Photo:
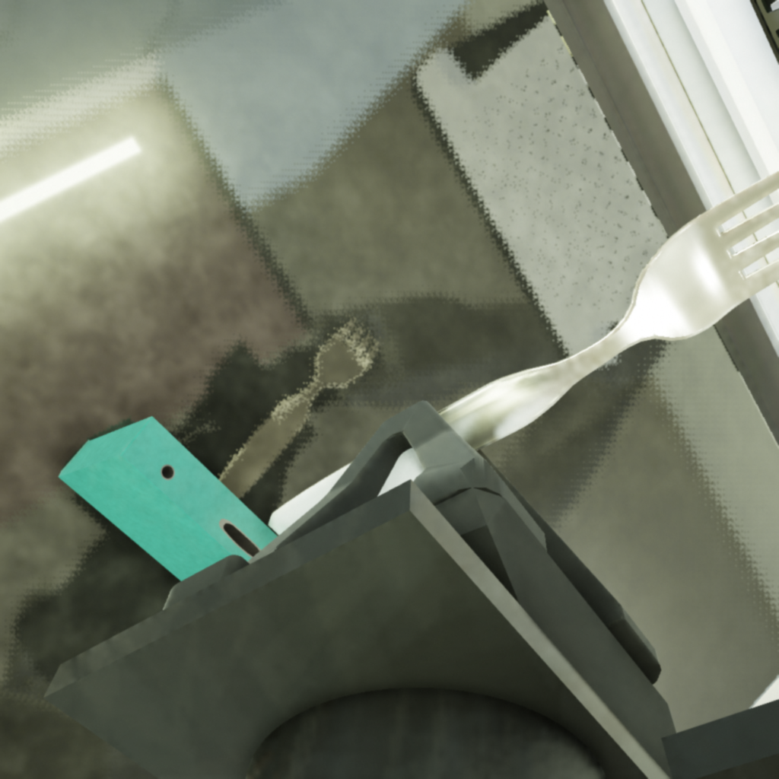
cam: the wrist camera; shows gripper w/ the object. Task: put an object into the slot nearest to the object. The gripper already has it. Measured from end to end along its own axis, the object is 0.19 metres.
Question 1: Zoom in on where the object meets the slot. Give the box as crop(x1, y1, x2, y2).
crop(230, 470, 360, 600)
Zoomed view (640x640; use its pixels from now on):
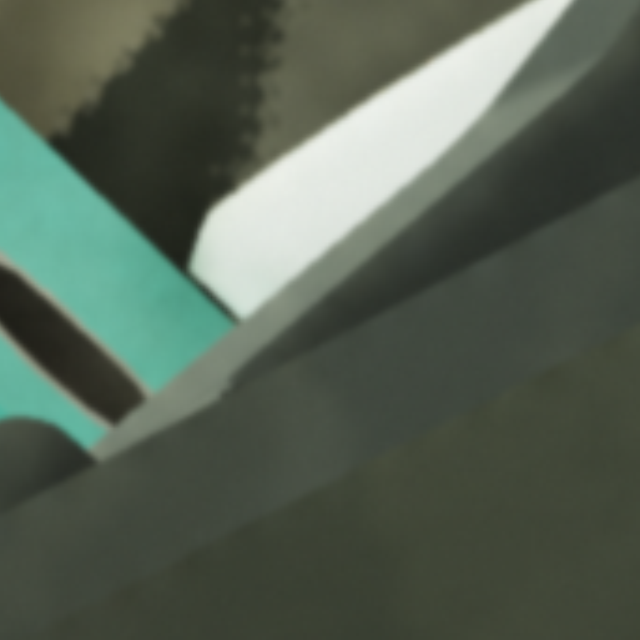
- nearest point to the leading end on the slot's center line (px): (93, 346)
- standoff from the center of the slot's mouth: 3 mm

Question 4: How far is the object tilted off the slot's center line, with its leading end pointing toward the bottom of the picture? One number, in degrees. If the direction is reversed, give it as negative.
16.3

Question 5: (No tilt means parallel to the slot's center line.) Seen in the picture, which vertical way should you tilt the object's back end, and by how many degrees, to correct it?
Down, 16.3°
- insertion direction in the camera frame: [-0.73, 0.23, 0.64]
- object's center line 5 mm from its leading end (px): (281, 265)
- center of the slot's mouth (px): (63, 351)

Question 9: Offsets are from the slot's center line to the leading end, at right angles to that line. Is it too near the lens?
No
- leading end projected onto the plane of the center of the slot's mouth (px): (191, 304)

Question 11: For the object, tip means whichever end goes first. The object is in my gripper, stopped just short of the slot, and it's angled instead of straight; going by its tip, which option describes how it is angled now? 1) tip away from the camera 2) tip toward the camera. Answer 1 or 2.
2

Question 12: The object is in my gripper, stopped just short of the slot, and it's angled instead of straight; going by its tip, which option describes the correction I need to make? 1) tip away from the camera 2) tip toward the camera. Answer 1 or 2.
1
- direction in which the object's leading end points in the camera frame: [-0.79, 0.48, 0.38]
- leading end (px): (221, 299)
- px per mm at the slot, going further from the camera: 13.9
